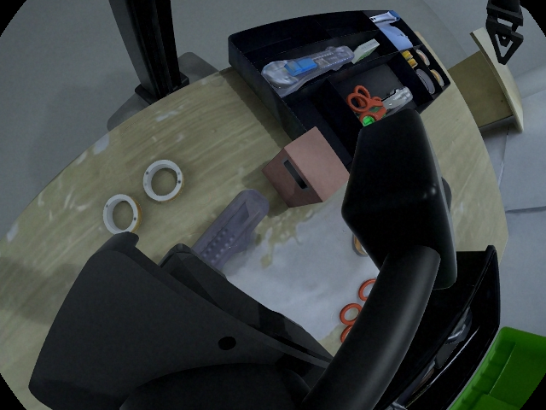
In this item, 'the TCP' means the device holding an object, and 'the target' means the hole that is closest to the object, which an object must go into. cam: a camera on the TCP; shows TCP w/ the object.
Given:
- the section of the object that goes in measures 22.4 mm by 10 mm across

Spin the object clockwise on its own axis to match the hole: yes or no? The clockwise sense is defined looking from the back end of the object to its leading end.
no
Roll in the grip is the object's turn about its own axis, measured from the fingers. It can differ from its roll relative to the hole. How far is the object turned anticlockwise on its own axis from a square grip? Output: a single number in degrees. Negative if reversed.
-1.5
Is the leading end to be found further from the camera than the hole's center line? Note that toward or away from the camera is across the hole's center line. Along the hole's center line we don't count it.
yes
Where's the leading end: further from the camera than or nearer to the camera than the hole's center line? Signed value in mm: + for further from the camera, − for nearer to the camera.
7.1
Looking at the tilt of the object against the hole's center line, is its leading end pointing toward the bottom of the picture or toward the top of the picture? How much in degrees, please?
up, 11.0 degrees
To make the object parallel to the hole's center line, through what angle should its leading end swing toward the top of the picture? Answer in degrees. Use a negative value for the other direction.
-11.0
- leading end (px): [260, 194]
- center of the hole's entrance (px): [295, 175]
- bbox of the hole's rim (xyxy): [282, 159, 308, 189]
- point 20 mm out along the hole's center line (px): [273, 192]
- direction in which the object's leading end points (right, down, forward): [0.62, -0.74, 0.25]
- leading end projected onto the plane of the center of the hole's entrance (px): [288, 173]
